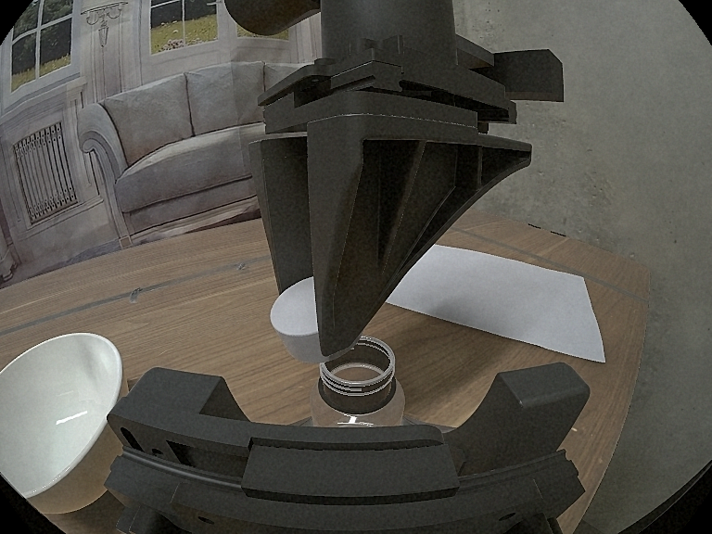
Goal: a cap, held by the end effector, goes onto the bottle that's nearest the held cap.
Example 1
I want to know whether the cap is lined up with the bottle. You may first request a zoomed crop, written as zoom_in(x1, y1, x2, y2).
zoom_in(230, 240, 450, 460)
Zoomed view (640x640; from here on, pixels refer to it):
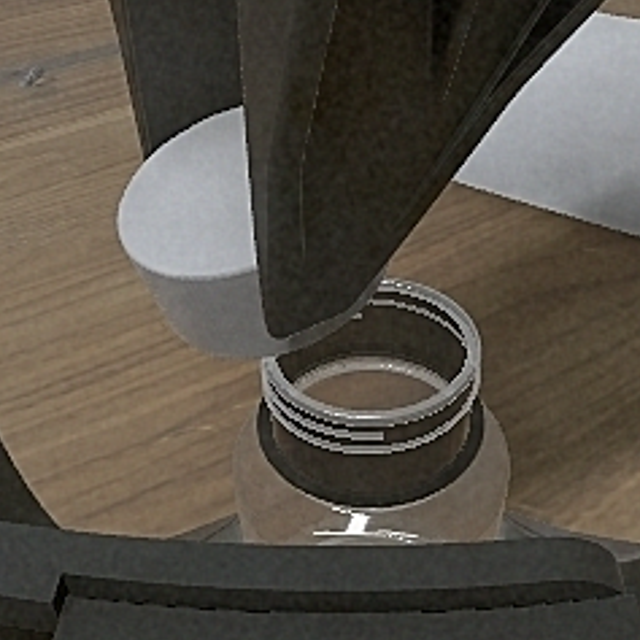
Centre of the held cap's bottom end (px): (274, 270)
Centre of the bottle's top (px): (370, 339)
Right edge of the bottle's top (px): (480, 332)
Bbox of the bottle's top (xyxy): [260, 274, 481, 419]
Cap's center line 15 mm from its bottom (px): (241, 199)
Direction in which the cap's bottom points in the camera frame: [0.24, 0.81, 0.54]
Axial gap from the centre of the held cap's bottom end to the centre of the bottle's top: 0.0071 m
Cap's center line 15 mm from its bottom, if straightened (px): (267, 186)
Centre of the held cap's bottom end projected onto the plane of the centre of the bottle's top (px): (277, 306)
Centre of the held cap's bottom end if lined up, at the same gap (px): (370, 303)
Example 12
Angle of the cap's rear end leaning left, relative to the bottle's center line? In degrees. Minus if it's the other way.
14
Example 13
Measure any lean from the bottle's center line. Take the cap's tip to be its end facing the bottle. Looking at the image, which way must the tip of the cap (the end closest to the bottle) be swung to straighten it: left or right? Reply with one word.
left
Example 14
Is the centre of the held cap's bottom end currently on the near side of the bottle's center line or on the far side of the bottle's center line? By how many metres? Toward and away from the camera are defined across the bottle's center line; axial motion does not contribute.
Far side, 0.0090 m
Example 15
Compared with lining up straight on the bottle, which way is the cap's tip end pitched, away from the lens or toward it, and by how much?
Away from the lens, 9°
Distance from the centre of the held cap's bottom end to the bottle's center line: 0.0165 m
